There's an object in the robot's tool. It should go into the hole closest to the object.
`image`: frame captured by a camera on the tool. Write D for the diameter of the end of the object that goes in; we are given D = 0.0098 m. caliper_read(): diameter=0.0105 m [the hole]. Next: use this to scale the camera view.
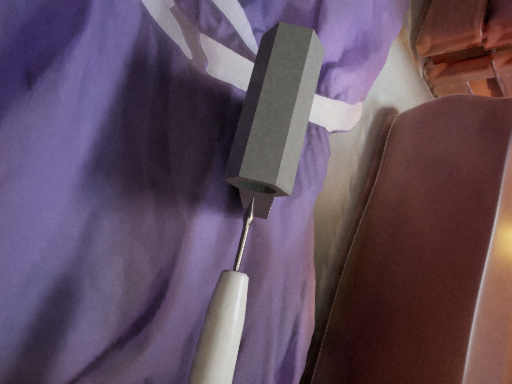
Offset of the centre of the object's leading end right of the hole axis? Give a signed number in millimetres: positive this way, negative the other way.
0

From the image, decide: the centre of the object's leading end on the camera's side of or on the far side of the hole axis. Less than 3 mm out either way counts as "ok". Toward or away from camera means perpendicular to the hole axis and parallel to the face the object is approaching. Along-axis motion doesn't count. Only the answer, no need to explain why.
ok

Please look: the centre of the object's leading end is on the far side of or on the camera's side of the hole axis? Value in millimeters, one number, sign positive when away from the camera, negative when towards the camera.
-2

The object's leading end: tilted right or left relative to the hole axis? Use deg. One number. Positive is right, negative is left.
-1

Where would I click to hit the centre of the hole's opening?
(256, 187)

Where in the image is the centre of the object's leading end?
(253, 197)

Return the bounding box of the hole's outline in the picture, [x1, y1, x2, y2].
[237, 181, 276, 193]

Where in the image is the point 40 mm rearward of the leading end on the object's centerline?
(215, 358)

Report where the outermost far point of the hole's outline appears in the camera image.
(255, 191)

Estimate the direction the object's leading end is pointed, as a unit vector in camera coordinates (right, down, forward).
[0.22, -0.95, 0.22]

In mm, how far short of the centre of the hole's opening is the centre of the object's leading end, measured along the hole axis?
3 mm

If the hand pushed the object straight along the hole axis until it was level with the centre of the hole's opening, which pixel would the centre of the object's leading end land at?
(256, 186)

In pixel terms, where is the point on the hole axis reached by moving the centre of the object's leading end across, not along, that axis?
(253, 198)
